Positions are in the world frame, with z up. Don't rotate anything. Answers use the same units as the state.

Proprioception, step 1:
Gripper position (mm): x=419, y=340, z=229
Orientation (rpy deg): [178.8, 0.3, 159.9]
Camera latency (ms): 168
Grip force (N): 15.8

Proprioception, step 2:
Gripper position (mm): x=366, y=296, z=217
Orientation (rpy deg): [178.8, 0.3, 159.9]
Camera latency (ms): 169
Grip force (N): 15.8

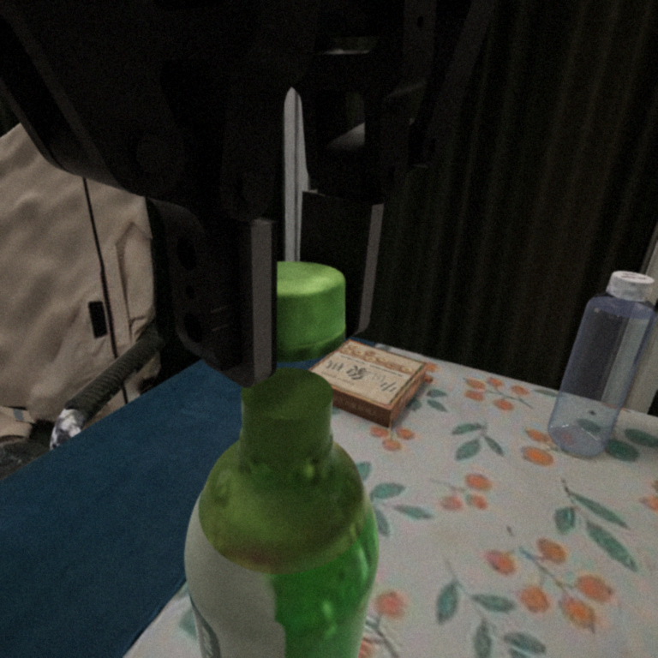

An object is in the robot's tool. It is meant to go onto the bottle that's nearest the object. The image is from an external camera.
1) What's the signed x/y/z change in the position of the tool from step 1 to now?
x=-53, y=-44, z=-12
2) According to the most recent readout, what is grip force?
15.8 N
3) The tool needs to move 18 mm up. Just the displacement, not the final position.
x=0, y=0, z=18
